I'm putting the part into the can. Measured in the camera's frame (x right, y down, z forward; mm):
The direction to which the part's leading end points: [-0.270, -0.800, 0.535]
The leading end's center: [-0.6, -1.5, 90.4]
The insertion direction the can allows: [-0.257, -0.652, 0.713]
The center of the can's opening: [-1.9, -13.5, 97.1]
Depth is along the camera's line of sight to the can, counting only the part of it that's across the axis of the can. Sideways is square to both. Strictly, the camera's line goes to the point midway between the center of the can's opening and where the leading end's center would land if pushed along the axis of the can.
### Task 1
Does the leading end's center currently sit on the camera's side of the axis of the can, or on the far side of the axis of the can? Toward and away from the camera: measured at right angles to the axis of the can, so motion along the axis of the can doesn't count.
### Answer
far side
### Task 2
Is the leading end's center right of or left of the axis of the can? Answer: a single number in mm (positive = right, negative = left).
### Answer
-3.3
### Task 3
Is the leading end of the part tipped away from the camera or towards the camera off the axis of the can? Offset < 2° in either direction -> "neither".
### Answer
towards
